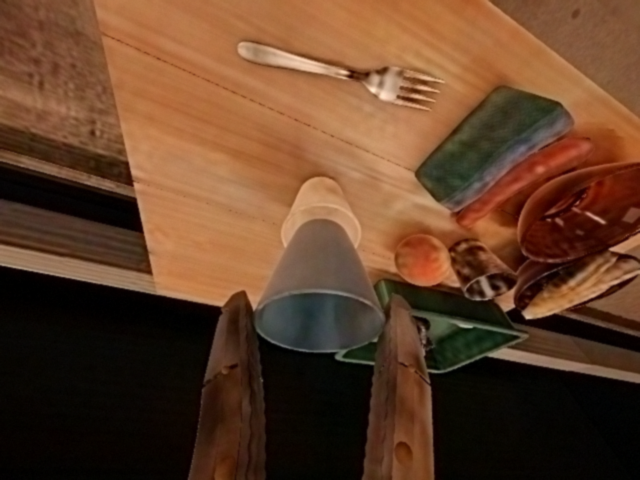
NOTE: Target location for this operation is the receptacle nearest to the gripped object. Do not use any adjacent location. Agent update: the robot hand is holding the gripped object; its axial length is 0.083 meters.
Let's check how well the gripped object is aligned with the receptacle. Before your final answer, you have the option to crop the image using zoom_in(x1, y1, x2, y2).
zoom_in(180, 40, 500, 360)
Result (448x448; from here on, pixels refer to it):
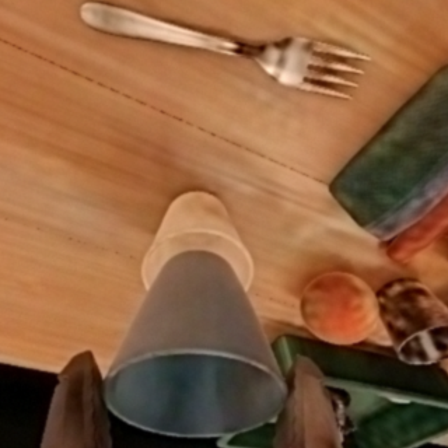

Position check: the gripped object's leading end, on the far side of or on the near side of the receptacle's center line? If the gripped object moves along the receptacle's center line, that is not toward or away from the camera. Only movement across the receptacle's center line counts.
Near side
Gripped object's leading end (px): (197, 278)
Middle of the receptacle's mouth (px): (197, 277)
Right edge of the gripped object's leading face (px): (234, 278)
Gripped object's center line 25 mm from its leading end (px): (196, 306)
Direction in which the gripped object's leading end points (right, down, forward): [0.02, -0.68, 0.74]
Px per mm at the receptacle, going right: 1.3
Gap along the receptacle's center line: 32 mm
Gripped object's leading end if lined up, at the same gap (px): (197, 307)
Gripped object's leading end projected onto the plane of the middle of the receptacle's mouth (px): (197, 248)
